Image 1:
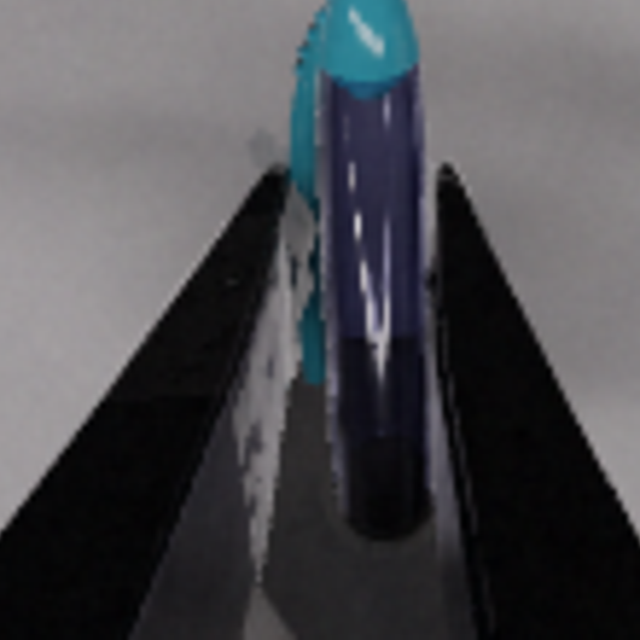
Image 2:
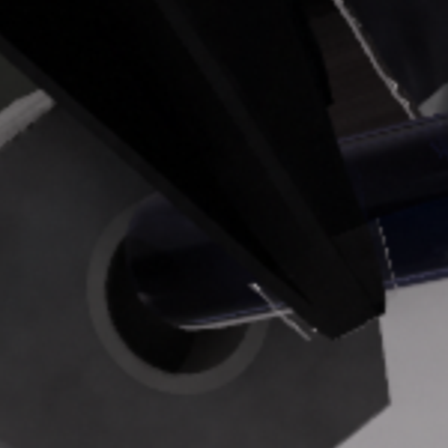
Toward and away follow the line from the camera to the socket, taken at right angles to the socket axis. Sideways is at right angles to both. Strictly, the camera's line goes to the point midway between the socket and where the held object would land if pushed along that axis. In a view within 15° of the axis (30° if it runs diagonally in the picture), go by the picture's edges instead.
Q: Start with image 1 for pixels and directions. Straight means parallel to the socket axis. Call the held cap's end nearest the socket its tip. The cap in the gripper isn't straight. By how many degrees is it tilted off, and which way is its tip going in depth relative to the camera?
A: 4°, tip toward the camera
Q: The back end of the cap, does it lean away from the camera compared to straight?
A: Yes
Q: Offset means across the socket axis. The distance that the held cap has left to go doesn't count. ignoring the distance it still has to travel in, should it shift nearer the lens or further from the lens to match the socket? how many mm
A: further from the lens, 2.5 mm
